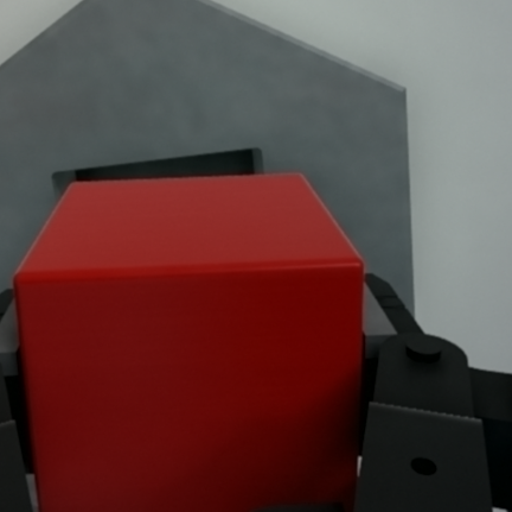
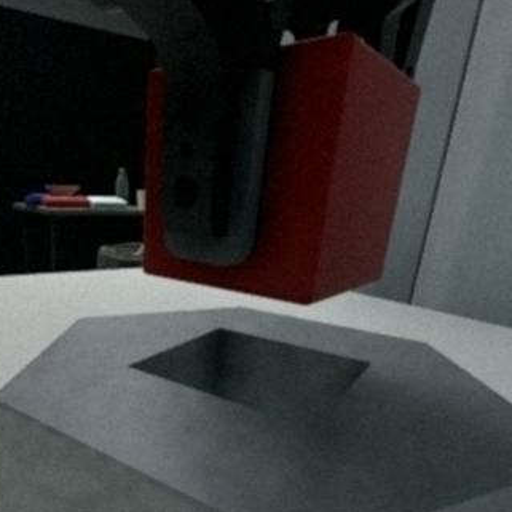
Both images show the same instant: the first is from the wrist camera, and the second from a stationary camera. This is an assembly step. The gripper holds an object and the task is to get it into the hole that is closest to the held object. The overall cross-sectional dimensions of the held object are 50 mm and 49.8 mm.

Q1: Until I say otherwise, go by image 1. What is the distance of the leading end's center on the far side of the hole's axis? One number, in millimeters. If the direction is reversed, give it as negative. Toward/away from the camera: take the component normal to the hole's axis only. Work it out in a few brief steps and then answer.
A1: Image 1: leading end at (191, 284), hole at (169, 258)
Image 2: leading end at (263, 278), hole at (253, 364)
Let g be the gap along the axis, d the offset away from image 1's camera, and s the offset to the right in image 1
s ≈ 5.2 mm
In image 1 it looks 5.6 mm out along the axis: 0.37 g + 0.93 d - 0.04 s = 5.6
In image 2 it looks 24.9 mm out along the axis: 0.94 g - 0.18 d + 0.3 s = 24.9
Solving: g = 24.2 mm, d = -3.4 mm
Final answer: -3.4

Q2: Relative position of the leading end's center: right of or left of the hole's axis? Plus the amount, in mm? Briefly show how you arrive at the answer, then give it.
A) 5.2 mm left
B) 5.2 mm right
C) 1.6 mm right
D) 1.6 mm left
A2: Leading end at (191, 284), hole at (169, 258)
Gap along the axis ≈ 24.2 mm
Pushed straight in, it lands at (190, 245)
Its miss has a component of 20.2 px right
Scale that way ≈ 3.85 px/mm
Offset = 20.2 / 3.85 = 5.2 mm
Final answer: B

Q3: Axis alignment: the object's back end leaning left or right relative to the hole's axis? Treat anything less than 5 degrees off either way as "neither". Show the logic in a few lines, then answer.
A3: Leading end at (191, 284)
50 mm back along its center line: (196, 423)
If it were straight, that would be at (194, 424)
The difference has a component of 1.3 px right
At about 6.7 px/mm, that's 1.3 / 6.7 = 0.2 mm
Its back end leans asin(0.2 / 50) = 0° that way
Final answer: neither

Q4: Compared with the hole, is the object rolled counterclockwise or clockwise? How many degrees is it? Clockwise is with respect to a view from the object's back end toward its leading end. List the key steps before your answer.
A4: Across its leading end, its midline runs from (78, 289) to (302, 279)
Matched to the hole, that would run from (79, 298) to (302, 270)
So it's rolled about 5° clockwise
Final answer: Clockwise, 5 degrees
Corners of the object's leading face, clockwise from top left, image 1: (69, 181), (303, 171), (301, 378), (87, 388)
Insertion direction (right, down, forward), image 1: [-0.04, -0.25, 0.97]
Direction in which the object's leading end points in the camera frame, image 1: [-0.04, -0.25, 0.97]
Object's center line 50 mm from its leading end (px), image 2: (287, 77)
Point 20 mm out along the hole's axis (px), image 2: (262, 297)
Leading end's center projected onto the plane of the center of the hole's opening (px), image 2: (253, 357)
